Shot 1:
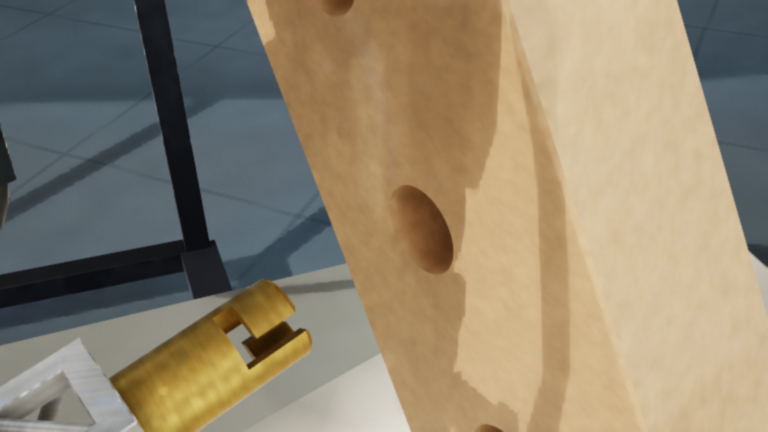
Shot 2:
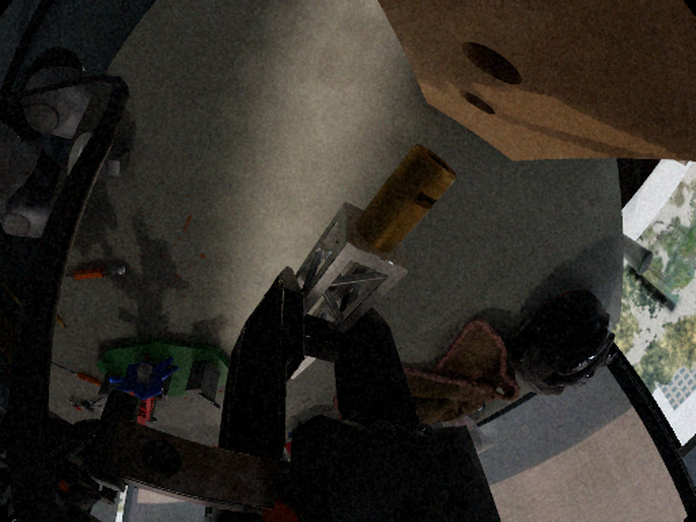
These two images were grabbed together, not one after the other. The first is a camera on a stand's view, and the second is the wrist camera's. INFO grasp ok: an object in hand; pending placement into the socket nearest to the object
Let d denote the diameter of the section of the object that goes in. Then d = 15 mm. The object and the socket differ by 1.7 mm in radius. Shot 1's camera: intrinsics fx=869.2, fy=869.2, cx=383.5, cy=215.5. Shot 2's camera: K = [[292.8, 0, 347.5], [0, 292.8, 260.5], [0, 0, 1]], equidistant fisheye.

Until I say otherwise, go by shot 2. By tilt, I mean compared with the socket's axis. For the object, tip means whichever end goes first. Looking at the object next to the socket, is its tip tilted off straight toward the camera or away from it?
Its tip is tilted off toward the camera.
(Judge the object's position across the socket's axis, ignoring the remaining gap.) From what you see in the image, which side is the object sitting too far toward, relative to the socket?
The right
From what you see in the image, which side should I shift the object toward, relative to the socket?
The left
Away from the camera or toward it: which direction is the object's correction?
Toward the camera.
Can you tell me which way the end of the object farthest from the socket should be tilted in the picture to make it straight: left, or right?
Right
